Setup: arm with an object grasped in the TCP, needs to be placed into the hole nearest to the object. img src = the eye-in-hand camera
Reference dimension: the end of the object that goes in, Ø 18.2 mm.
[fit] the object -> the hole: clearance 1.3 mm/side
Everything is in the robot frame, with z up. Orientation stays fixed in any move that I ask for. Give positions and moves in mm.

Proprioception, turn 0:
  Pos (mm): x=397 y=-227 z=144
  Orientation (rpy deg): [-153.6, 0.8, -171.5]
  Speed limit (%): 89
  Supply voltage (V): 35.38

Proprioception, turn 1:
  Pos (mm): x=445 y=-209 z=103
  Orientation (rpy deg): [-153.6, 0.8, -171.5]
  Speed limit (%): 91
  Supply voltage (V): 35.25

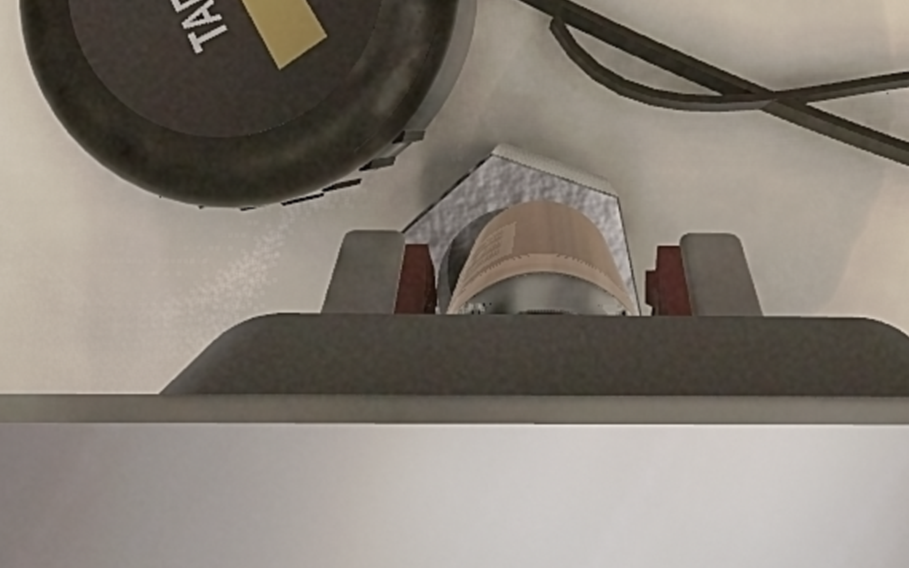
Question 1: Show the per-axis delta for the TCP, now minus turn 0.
x=48 y=18 z=-41
